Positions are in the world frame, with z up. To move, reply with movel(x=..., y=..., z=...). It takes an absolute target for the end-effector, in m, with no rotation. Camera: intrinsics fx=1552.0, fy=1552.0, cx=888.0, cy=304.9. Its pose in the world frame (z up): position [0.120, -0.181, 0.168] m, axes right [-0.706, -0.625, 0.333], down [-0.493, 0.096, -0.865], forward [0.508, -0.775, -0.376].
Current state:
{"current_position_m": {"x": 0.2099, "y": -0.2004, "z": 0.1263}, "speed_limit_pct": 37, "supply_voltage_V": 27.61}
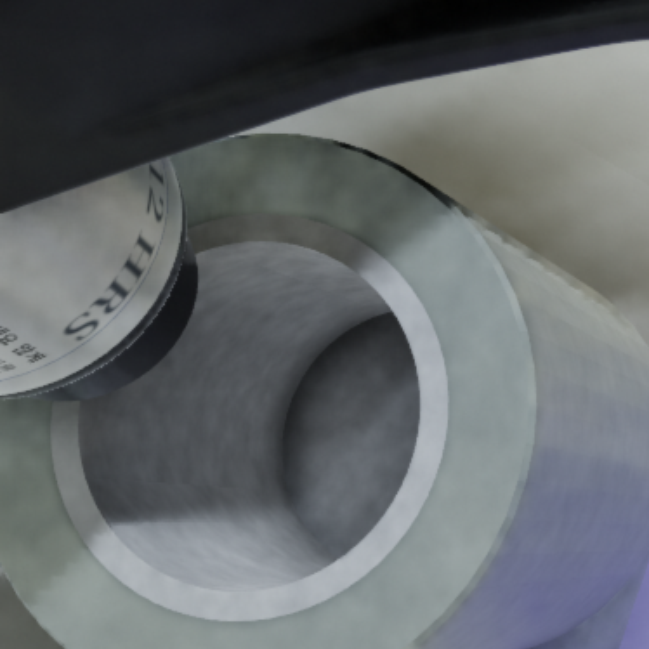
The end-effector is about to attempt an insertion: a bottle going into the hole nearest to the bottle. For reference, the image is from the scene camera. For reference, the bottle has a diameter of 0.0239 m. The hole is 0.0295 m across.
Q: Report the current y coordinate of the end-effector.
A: -0.2004 m

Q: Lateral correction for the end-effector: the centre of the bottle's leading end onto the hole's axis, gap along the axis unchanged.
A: movel(x=0.1994, y=-0.2031, z=0.1224)

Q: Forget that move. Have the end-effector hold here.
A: movel(x=0.2099, y=-0.2004, z=0.1263)
